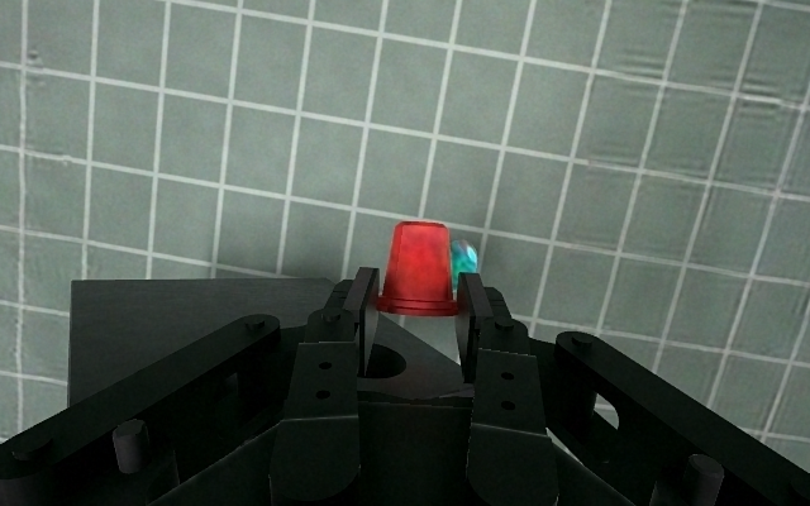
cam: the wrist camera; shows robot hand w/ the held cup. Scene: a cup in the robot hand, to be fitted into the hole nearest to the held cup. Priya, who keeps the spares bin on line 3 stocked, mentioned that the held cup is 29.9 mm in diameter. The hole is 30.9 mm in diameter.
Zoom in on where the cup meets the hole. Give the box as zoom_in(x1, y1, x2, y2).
zoom_in(240, 200, 500, 460)
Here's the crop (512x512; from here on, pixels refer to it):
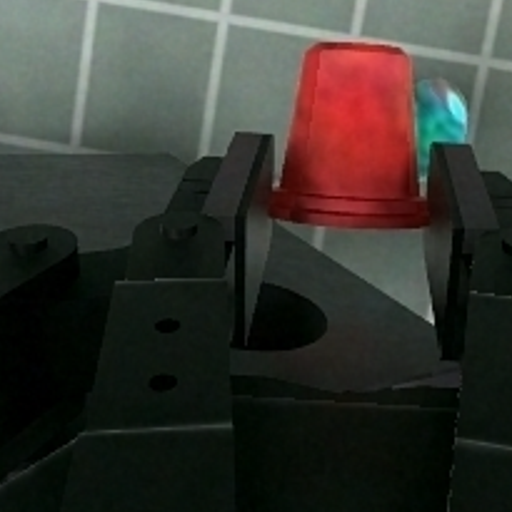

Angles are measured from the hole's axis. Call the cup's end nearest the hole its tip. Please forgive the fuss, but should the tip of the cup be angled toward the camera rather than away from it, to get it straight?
No

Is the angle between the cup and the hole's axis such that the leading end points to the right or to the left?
Right

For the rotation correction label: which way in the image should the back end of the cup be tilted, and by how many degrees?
Right, 6°

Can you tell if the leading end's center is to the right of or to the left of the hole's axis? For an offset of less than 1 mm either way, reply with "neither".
Right

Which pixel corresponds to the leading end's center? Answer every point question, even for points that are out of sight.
[347, 218]

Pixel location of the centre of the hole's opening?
[246, 311]

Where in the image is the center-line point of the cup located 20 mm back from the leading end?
[354, 109]

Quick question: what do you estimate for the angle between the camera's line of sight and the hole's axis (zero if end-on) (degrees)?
66 degrees

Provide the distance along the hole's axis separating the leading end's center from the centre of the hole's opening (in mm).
21 mm

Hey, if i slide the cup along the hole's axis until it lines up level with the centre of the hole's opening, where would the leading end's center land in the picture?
[328, 325]

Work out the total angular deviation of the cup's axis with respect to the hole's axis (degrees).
13 degrees
